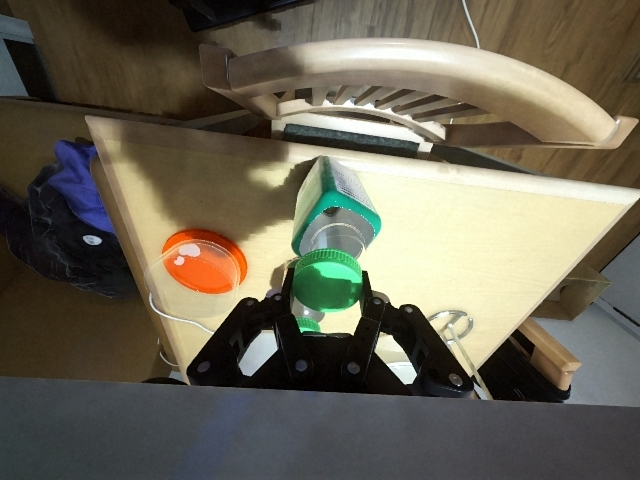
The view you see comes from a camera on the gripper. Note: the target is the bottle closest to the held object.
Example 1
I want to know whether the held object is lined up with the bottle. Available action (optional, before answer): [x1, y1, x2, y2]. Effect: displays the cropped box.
[250, 190, 390, 330]
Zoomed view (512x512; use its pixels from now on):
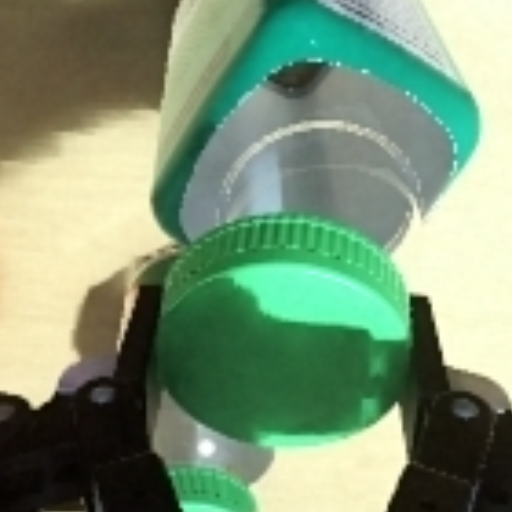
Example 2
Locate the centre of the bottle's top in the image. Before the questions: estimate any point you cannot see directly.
(319, 214)
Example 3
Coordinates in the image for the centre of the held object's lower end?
(284, 312)
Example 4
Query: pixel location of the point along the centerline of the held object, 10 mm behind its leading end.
(283, 342)
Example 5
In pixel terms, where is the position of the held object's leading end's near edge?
(270, 213)
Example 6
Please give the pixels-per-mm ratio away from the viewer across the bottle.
3.0
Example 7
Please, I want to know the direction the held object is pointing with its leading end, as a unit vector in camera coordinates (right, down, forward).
[0.06, -0.56, 0.83]
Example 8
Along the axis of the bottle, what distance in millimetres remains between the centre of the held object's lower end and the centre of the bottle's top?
36.0 mm
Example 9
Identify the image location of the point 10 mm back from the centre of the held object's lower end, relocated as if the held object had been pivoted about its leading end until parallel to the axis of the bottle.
(287, 341)
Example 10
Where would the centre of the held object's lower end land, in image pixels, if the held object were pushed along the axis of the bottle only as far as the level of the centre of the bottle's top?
(277, 224)
